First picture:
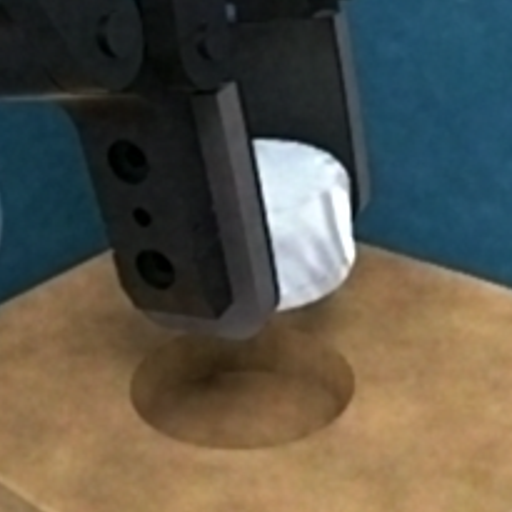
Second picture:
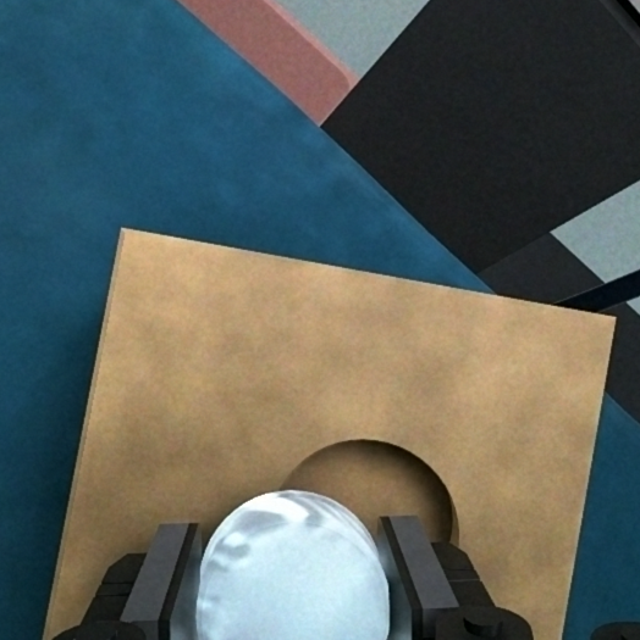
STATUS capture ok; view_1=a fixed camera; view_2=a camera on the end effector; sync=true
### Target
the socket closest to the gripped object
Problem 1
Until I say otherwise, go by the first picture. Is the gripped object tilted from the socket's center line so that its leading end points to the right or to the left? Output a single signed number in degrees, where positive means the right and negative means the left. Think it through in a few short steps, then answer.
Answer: Leading end at (257, 263)
10 mm back along its center line: (253, 209)
If it were straight, that would be at (254, 208)
The difference has a component of 1.6 px to the left
At about 6.1 px/mm, that's 1.6 / 6.1 = 0.3 mm
Its tail end leans asin(0.3 / 10) = 2° that way, so its leading end points to the right
=> 2

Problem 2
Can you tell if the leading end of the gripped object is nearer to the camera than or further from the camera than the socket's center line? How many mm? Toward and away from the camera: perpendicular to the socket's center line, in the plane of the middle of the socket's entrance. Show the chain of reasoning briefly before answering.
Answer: The first picture: leading end at (257, 263), socket at (241, 380)
The second picture: leading end at (291, 579), socket at (363, 535)
Let g be the gap along the axis, d the offset away from the first picture's camera, and s the offset to the right in the first picture
s ≈ 3.5 mm
In the first picture it looks 19.5 mm out along the axis: 0.84 g + 0.55 d - 0.01 s = 19.5
In the second picture it looks -13.3 mm across the axis (right is positive): -0.9 d - 0.44 s = -13.3
Solving: g = 14.7 mm, d = 13.1 mm
=> Further, 13.1 mm

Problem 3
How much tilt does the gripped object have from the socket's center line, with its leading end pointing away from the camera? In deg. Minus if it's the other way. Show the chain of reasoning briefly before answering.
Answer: Leading end at (257, 263)
10 mm back along its center line: (253, 209)
If it were straight, that would be at (254, 208)
The difference has a component of 1.4 px nearer to the camera
At about 2.32 px/mm, that's 1.4 / 2.32 = 0.6 mm
Its tail end leans asin(0.6 / 10) = 3° that way, so its leading end points further from the camera
=> 3
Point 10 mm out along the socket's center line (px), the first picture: (239, 327)
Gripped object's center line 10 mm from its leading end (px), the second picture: (291, 601)
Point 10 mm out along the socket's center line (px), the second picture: (364, 551)
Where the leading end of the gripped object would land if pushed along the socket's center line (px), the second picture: (296, 552)
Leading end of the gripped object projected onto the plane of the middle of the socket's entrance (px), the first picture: (260, 339)
